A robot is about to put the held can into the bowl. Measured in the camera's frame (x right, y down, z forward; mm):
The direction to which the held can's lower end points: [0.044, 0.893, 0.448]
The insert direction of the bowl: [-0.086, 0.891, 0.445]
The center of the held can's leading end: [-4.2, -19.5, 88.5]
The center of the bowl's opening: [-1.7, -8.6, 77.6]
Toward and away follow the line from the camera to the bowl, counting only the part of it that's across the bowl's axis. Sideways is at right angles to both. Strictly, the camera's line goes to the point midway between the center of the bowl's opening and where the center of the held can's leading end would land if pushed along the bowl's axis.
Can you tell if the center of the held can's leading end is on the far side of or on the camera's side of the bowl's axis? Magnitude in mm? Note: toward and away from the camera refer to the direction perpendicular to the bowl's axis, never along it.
far side, 14.6 mm
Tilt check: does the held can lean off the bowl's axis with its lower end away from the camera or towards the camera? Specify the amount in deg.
0.0°
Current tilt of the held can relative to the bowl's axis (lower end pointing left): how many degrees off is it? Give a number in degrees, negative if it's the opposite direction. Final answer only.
-7.5
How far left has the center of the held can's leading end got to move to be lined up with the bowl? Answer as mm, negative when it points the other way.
-2.8
